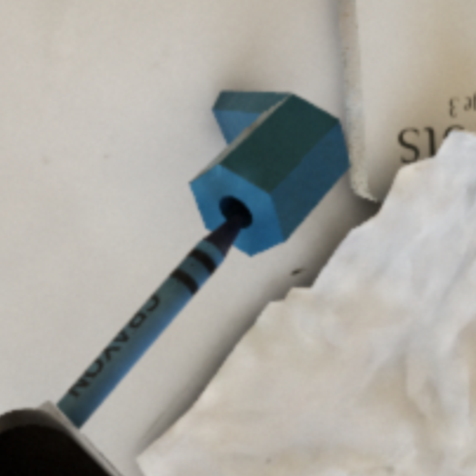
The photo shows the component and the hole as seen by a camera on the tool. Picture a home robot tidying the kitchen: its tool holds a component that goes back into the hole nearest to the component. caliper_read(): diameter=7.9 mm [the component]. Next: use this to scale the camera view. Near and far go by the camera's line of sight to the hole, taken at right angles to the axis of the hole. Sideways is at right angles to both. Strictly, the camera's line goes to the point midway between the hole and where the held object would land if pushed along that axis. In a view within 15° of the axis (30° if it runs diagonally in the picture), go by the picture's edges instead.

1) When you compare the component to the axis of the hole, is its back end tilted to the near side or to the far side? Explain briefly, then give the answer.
If it were straight, the component would be seen about 52° from end-on
It's seen about 61° from end-on
Its back end leans 61 - 52 = 9° to the far side, so its leading end points to the near side
=> Far side
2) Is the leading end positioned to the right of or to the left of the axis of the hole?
Right
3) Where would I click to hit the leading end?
(239, 218)
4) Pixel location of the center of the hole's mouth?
(235, 212)
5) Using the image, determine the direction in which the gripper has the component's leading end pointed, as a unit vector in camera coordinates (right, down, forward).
[0.63, -0.74, 0.23]
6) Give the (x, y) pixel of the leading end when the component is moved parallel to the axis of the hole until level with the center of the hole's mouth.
(240, 217)
